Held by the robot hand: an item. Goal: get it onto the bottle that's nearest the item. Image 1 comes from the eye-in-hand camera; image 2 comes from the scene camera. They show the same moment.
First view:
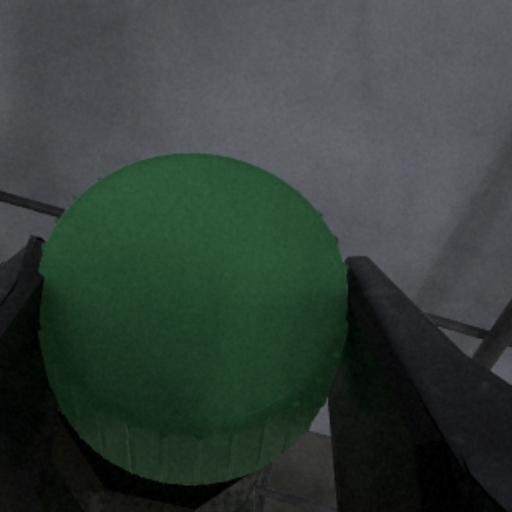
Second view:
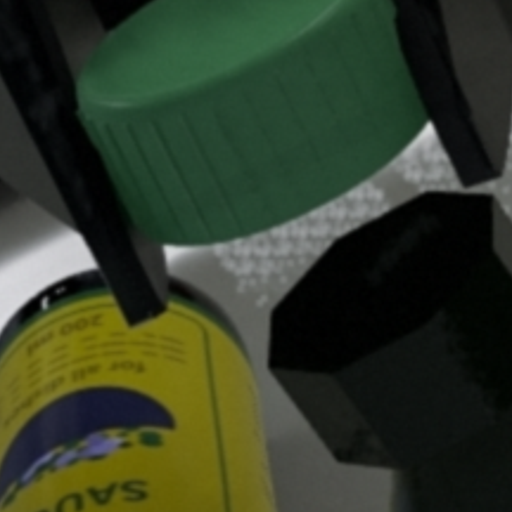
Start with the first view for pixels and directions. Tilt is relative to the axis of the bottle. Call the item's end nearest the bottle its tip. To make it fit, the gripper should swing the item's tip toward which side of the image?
Left
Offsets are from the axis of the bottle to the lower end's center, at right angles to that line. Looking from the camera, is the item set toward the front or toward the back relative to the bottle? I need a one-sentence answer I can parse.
It is set toward the front.
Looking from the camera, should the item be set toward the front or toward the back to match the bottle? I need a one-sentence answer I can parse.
It should be set toward the back.
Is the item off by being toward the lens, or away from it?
Toward the lens, 0.8 mm.
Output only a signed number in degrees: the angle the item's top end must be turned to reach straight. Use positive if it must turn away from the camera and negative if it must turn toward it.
6
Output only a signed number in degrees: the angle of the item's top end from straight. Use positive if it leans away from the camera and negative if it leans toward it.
-6
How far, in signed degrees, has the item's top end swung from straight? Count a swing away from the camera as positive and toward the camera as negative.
-6°
